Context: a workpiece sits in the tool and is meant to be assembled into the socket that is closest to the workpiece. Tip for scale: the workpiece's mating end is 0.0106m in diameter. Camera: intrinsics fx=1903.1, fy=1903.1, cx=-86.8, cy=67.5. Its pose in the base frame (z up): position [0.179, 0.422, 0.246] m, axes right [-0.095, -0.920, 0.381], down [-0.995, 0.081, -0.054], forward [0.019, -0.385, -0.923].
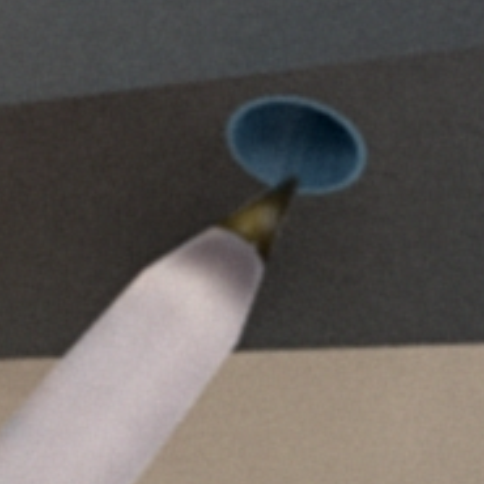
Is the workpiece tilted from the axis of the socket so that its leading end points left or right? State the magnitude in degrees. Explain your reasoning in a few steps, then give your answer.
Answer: Leading end at x=294, y=178
30 mm back along its center line: x=96, y=420
If it were straight, that would be at x=209, y=456
The difference has a component of 119.2 px left
At about 12.75 px/mm, that's 119.2 / 12.75 = 9.3 mm
Its back end leans asin(9.3 / 30) = 18° that way, so its leading end points right
Answer: Right, 18 deg
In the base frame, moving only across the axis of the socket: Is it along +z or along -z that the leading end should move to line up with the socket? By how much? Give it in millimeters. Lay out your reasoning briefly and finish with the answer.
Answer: Move right ≈ -0.8 mm, along [-0.38, -0.76, 0.53]
Move farther from the camera ≈ 4.3 mm, along [-0.64, -0.19, -0.74]
z: -0.8 × 0.53 + 4.3 × -0.74 = -3.6 mm
Answer: -z, 3.6 mm
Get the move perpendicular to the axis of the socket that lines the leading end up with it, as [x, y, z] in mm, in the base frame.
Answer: [-2.4, -0.2, -3.6]
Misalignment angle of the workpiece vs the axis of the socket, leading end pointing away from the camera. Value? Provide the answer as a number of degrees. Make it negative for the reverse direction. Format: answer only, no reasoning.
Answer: -6
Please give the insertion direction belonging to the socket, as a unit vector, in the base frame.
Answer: [0.66, -0.62, -0.42]
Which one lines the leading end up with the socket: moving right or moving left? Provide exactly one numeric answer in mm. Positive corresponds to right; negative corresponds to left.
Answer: -0.8
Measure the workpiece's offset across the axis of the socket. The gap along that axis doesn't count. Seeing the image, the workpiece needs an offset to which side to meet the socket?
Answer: The left
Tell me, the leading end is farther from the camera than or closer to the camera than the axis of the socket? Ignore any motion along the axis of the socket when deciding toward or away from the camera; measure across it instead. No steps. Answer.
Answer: Closer
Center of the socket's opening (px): x=295, y=145
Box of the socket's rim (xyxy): [232, 101, 359, 189]
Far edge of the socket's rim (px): x=283, y=185
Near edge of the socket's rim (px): x=308, y=104
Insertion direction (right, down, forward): [0.35, -0.69, 0.64]
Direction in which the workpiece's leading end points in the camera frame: [0.63, -0.63, 0.46]
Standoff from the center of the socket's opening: 7.5 mm
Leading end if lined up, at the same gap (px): x=276, y=205
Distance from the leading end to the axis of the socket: 4.3 mm
